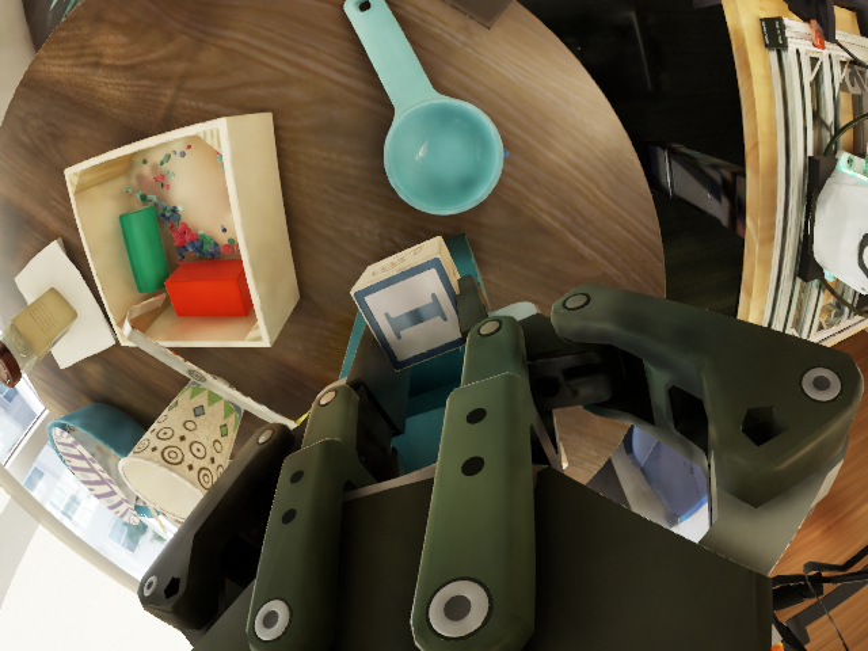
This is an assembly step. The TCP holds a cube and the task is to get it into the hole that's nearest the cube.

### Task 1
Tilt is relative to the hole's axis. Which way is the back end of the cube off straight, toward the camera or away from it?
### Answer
Away from the camera, by 9°.

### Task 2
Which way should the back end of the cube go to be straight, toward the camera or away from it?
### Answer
Toward the camera, by 9°.

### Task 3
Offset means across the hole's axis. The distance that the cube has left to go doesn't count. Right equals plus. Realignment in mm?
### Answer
-11.2 mm

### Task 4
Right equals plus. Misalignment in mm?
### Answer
11.2 mm
